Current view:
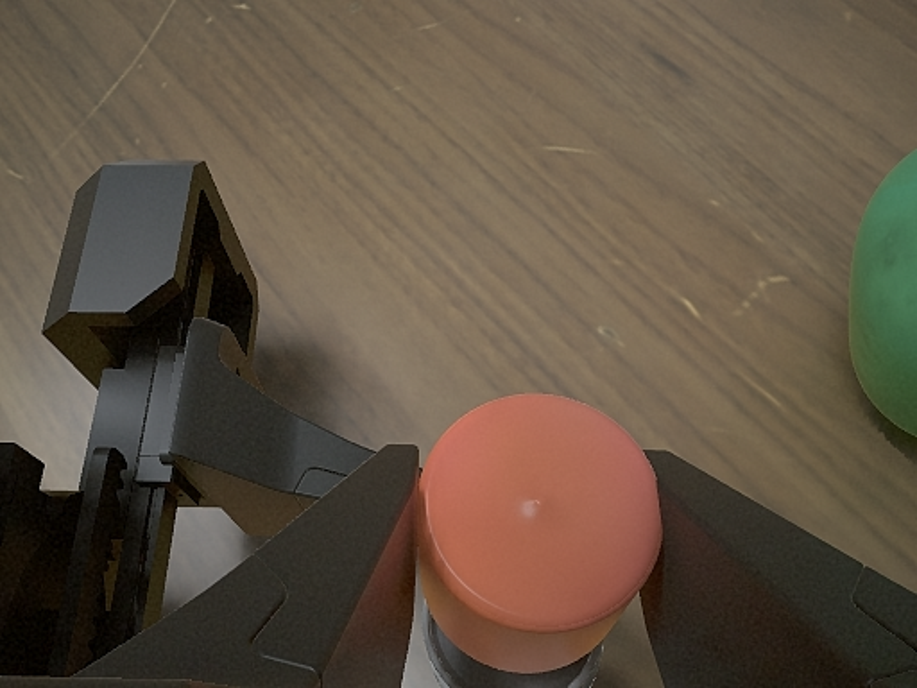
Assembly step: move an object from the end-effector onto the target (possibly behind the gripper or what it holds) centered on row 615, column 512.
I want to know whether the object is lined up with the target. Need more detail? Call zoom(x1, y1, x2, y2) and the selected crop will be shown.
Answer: zoom(370, 288, 770, 688)
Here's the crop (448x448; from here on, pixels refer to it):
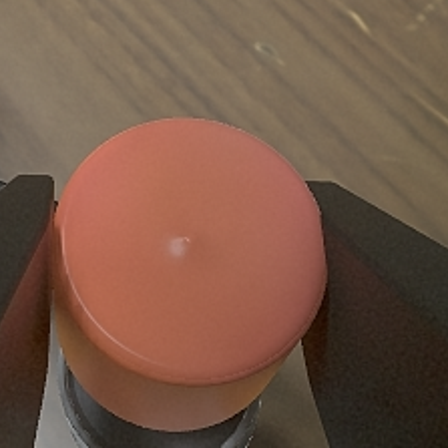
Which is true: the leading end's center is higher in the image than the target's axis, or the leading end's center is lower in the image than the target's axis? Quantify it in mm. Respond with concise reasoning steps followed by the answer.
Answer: Leading end at [170, 309], target at [159, 366]
Gap along the axis ≈ 4.3 mm
Pushed straight on, it lands at [170, 316]
Its miss has a component of 50.4 px toward the top of the picture
Scale that way ≈ 8.5 px/mm
Offset = 50.4 / 8.5 = 5.9 mm
So: 5.9 mm higher
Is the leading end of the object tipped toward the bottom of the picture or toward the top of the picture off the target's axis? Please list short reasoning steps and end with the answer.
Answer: Leading end at [170, 309]
20 mm back along its center line: [186, 254]
If it were straight, that would be at [169, 268]
The difference has a component of 13.2 px toward the top of the picture
At about 9.92 px/mm, that's 13.2 / 9.92 = 1.3 mm
Its rear end leans asin(1.3 / 20) = 4° that way, so its leading end points toward the bottom of the picture
So: down
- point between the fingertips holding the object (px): [151, 222]
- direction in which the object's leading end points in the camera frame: [-0.01, 0.49, 0.87]
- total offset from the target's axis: 6.1 mm
